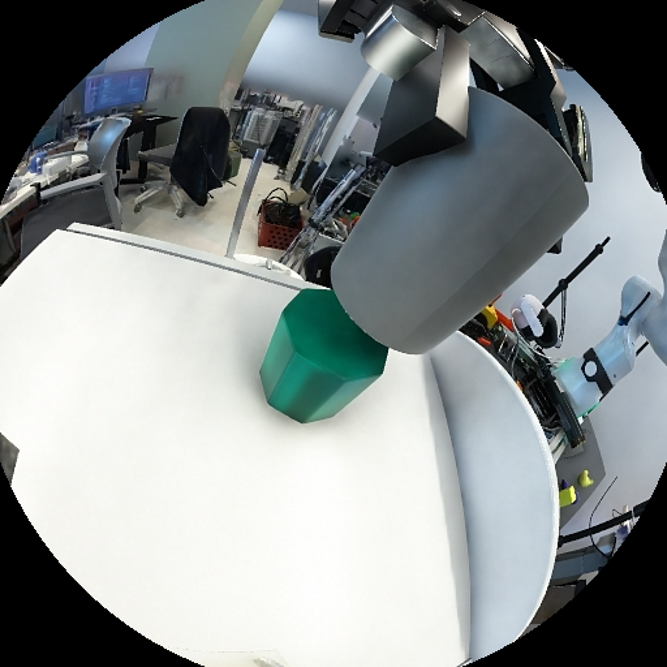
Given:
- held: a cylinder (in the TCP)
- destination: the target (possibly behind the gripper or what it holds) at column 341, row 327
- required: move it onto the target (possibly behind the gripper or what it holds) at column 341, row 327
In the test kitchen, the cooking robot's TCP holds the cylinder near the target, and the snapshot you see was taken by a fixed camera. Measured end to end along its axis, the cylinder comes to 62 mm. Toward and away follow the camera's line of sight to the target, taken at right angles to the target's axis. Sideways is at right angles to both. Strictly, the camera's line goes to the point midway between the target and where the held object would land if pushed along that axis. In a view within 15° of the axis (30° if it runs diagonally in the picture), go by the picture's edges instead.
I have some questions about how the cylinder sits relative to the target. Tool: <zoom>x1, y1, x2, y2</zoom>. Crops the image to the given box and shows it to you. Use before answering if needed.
<zoom>250, 130, 610, 490</zoom>
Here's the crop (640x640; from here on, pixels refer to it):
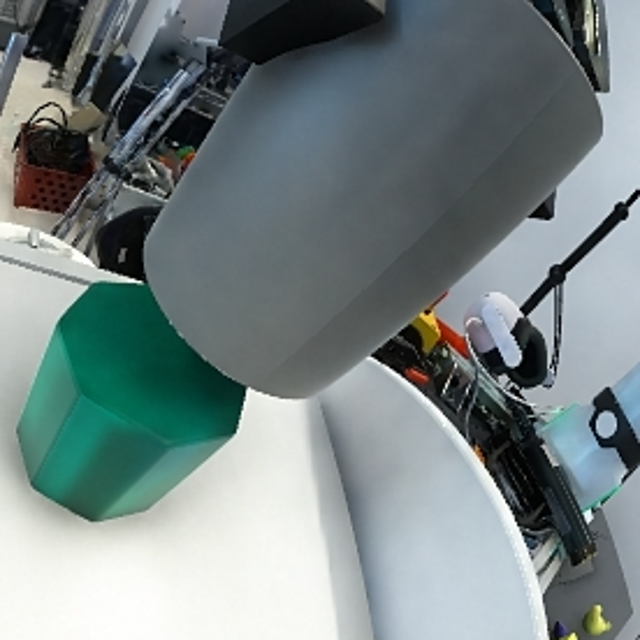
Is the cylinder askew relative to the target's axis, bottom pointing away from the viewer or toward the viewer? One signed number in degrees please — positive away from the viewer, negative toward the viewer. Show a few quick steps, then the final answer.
If it were straight, the cylinder would be seen about 61° from end-on
It's seen about 58° from end-on
Its tail end leans 61 - 58 = 3° toward the viewer, so its bottom points away from the viewer
Answer: 3
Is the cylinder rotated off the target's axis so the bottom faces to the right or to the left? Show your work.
Bottom at (247,299)
50 mm back along its center line: (436,80)
If it were straight, that would be at (419,69)
The difference has a component of 18.5 px to the right
At about 7.12 px/mm, that's 18.5 / 7.12 = 2.6 mm
Its tail end leans asin(2.6 / 50) = 3° that way, so its bottom points to the left
Answer: left
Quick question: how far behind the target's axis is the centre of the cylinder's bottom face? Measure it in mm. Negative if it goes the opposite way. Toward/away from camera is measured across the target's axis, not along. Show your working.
Bottom at (247,299), target at (162,350)
Gap along the axis ≈ 15.2 mm
Pushed straight on, it lands at (206,350)
Its miss has a component of 26.0 px away from the viewer
Scale that way ≈ 3.2 px/mm
Offset = 26.0 / 3.2 = 8.1 mm
Answer: 8.1
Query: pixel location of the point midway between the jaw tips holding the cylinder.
(422,146)
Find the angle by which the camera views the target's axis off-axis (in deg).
49
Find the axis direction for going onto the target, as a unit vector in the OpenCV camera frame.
[-0.41, 0.60, 0.68]
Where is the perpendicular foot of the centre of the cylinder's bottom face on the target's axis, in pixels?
(202,294)
